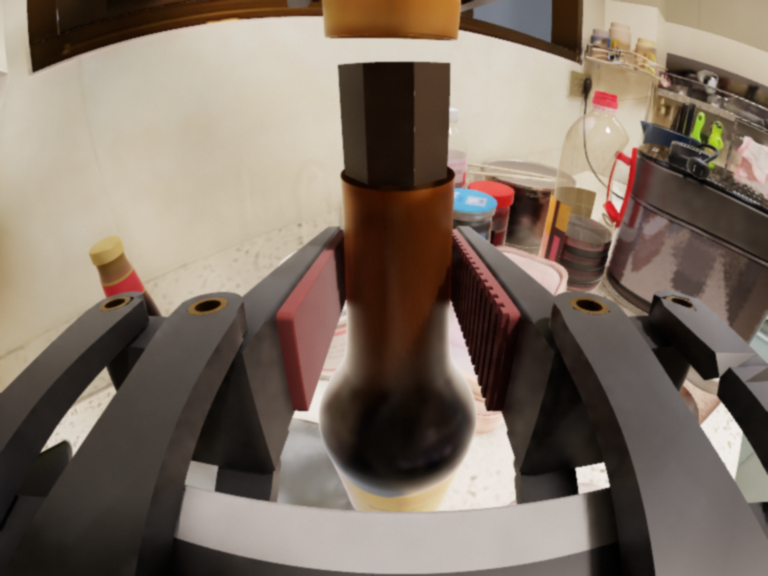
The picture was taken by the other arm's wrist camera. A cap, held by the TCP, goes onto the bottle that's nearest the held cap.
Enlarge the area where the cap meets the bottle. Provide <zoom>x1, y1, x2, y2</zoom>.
<zoom>290, 0, 500, 210</zoom>
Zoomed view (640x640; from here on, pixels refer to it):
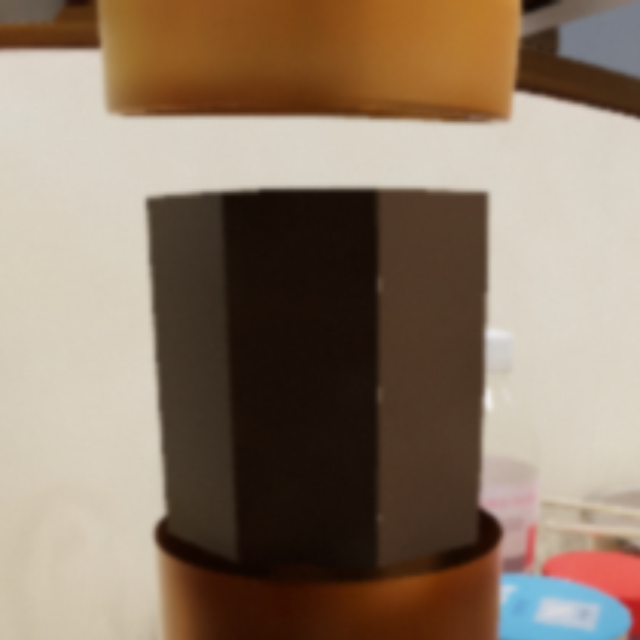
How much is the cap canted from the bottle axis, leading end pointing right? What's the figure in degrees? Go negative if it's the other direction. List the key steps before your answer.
Leading end at (308, 112)
10 mm back along its center line: (310, 0)
If it were straight, that would be at (305, 1)
The difference has a component of 4.9 px right
At about 12.47 px/mm, that's 4.9 / 12.47 = 0.4 mm
Its top leans asin(0.4 / 10) = 2° that way, so its leading end points left
So: -2
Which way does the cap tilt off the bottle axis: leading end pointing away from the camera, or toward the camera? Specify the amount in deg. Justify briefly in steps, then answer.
Leading end at (308, 112)
10 mm back along its center line: (310, 0)
If it were straight, that would be at (305, 1)
The difference has a component of 1.4 px toward the camera
At about 2.18 px/mm, that's 1.4 / 2.18 = 0.6 mm
Its top leans asin(0.6 / 10) = 3° that way, so its leading end points away from the camera
So: away, 3 degrees
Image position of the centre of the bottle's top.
(322, 188)
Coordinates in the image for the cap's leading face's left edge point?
(107, 116)
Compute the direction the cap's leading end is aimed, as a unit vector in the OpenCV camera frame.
[-0.01, 0.77, 0.64]
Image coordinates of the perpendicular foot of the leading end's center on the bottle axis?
(321, 109)
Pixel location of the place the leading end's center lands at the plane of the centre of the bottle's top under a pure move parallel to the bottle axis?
(309, 189)
